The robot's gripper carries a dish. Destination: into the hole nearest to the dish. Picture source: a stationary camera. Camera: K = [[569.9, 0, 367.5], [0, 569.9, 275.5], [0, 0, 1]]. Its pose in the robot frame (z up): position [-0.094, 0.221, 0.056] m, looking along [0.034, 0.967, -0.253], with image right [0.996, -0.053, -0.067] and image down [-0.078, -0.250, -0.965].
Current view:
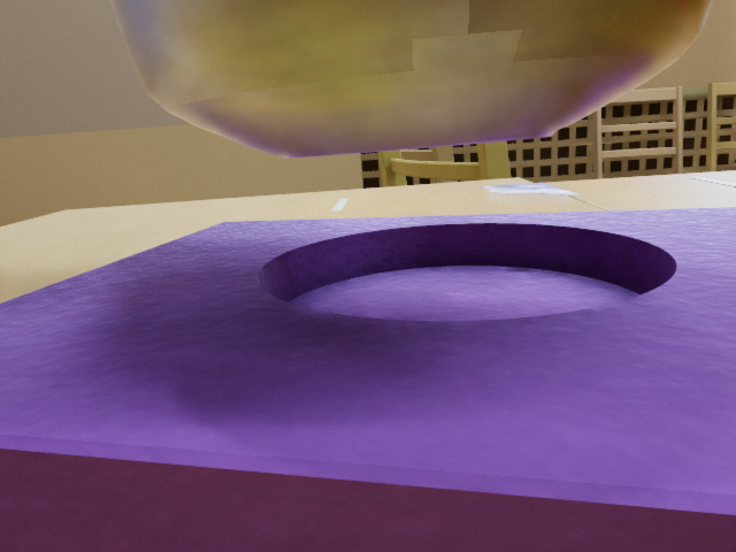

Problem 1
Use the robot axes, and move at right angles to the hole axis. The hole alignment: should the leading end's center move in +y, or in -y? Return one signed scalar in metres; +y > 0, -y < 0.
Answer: 0.0205

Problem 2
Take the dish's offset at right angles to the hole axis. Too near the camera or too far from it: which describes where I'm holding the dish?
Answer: Too near the camera.

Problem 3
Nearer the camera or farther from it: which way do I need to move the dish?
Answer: Farther from it.

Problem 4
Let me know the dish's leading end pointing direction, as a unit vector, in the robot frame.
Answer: [0.02, -0.01, -1.00]

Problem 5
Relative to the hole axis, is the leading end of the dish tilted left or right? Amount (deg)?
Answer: right, 1.5°

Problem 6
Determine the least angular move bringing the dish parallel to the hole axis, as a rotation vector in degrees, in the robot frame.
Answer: [0, 1, 0]

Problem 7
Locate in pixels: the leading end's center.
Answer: (414, 147)

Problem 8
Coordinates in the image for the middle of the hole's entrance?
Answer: (454, 256)

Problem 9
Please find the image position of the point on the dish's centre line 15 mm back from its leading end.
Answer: (408, 55)

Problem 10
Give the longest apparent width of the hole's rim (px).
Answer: 419 px

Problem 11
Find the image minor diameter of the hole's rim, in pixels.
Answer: 97 px

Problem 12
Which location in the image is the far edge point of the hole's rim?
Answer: (449, 223)

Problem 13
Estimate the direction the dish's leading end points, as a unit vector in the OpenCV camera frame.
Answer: [0.09, 0.96, 0.25]

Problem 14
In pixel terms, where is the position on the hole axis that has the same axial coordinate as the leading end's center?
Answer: (451, 140)
